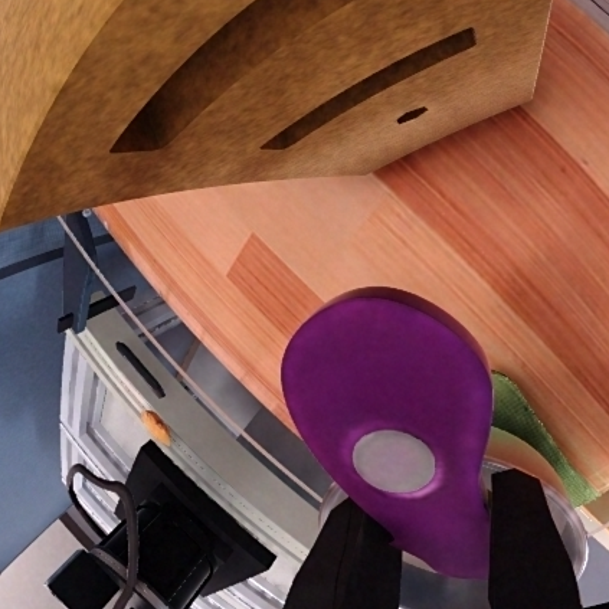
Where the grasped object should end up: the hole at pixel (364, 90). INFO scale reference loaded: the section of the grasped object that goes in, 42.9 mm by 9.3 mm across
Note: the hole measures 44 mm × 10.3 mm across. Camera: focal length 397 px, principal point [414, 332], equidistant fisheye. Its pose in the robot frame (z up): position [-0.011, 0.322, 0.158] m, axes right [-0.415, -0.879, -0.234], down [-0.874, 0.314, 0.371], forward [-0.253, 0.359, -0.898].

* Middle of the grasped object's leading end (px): [336, 298]
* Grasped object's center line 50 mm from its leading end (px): [437, 490]
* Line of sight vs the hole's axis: 70 deg
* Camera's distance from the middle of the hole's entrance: 7.5 cm
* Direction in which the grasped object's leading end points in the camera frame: [-0.40, -0.87, -0.30]

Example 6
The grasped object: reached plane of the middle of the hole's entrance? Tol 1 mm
No
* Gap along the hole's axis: 32.6 mm
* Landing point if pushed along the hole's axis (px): [263, 145]
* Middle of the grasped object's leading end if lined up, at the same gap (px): [440, 250]

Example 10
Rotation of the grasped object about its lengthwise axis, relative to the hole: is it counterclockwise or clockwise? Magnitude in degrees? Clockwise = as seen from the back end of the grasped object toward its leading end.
Clockwise, 6 deg

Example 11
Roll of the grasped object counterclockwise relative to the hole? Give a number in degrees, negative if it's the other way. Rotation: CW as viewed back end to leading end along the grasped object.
-6

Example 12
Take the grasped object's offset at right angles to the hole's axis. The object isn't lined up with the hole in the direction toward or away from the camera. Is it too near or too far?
Too far

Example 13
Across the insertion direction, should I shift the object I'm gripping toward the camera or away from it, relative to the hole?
I should shift it toward the camera.

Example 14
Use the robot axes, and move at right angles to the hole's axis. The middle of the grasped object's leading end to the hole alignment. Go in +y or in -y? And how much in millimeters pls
-y, 20.7 mm

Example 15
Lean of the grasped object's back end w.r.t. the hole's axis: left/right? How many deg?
Left, 1 deg

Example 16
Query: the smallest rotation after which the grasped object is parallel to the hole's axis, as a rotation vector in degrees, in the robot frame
[0, 2, 2]

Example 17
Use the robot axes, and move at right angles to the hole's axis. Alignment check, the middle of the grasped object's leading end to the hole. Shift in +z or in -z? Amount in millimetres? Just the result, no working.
-z, 4.2 mm

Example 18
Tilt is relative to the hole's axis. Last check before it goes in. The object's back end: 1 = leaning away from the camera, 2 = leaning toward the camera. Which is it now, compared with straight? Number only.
1

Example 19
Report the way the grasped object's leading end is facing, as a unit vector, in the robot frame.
[1.00, -0.03, 0.04]
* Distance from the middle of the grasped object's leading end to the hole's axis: 21.1 mm
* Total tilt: 3 deg
